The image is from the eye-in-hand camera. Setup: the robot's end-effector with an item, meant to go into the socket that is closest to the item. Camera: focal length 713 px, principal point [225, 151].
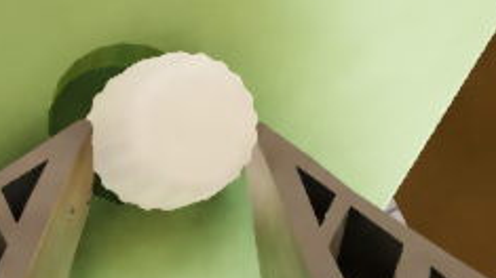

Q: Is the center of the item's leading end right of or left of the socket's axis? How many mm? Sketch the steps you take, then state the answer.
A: Leading end at [159, 136], socket at [133, 122]
Gap along the axis ≈ 1.2 mm
Pushed straight in, it lands at [156, 138]
Its miss has a component of 23.7 px right
Scale that way ≈ 9.37 px/mm
Offset = 23.7 / 9.37 = 2.5 mm
So: 2.5 mm right
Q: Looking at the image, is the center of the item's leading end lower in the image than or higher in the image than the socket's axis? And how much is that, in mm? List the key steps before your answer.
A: Leading end at [159, 136], socket at [133, 122]
Gap along the axis ≈ 1.2 mm
Pushed straight in, it lands at [156, 138]
Its miss has a component of 14.8 px down in the image
Scale that way ≈ 9.23 px/mm
Offset = 14.8 / 9.23 = 1.6 mm
So: 1.6 mm lower
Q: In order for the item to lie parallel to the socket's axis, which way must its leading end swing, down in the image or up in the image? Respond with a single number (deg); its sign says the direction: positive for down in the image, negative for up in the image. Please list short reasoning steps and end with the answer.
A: Leading end at [159, 136]
10 mm back along its center line: [183, 126]
If it were straight, that would be at [182, 114]
The difference has a component of 12.0 px down in the image
At about 10.67 px/mm, that's 12.0 / 10.67 = 1.1 mm
Its tail end leans asin(1.1 / 10) = 6° that way, so its leading end points up in the image
So: 6
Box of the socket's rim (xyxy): [48, 43, 212, 204]
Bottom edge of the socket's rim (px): [131, 205]
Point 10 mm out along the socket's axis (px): [153, 98]
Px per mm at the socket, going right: 9.5
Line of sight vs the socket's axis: 17 degrees
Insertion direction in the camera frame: [-0.30, 0.18, 0.94]
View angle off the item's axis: 14 degrees
